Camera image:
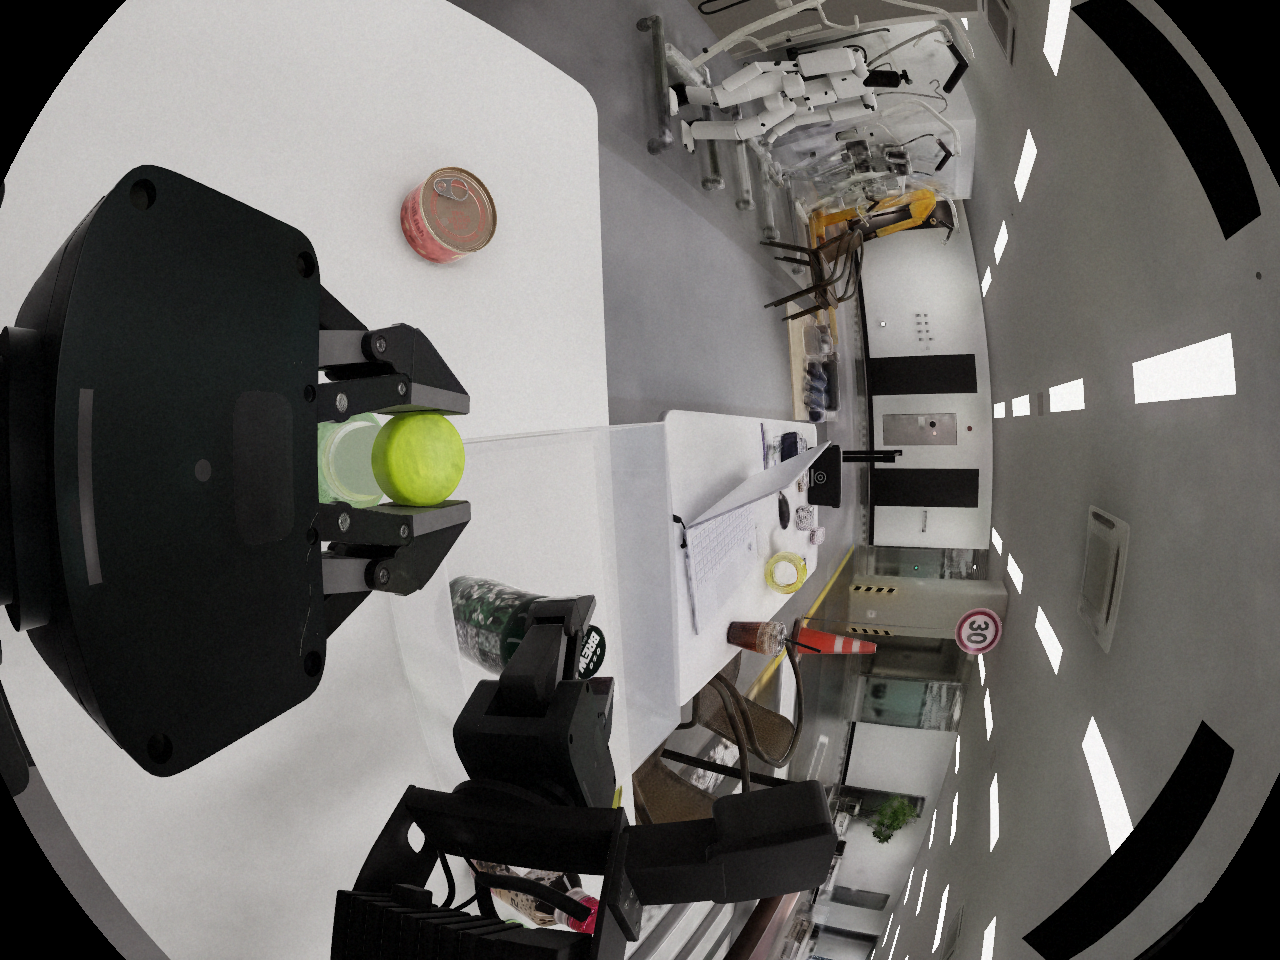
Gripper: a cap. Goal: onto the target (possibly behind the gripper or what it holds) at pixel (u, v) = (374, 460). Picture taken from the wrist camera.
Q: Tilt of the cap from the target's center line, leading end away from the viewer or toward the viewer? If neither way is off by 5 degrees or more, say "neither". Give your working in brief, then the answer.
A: Leading end at [411, 459]
10 mm back along its center line: [426, 458]
If it were straight, that would be at [427, 458]
The difference has a component of 0.8 px toward the viewer
At about 2.62 px/mm, that's 0.8 / 2.62 = 0.3 mm
Its rear end leans asin(0.3 / 10) = 2° that way, so its leading end points away from the viewer
Final answer: neither
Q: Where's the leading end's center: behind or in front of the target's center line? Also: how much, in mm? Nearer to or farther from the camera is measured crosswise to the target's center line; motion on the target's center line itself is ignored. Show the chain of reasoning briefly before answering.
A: Leading end at [411, 459], target at [374, 460]
Gap along the axis ≈ 25.3 mm
Pushed straight on, it lands at [379, 460]
Its miss has a component of 4.5 px away from the viewer
Scale that way ≈ 2.33 px/mm
Offset = 4.5 / 2.33 = 1.9 mm
Final answer: 1.9 mm behind
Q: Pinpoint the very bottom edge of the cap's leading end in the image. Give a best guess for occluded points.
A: [414, 505]
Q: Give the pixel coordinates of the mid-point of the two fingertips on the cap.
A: [436, 458]
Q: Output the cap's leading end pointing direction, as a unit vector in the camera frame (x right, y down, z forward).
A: [-0.82, -0.02, 0.57]
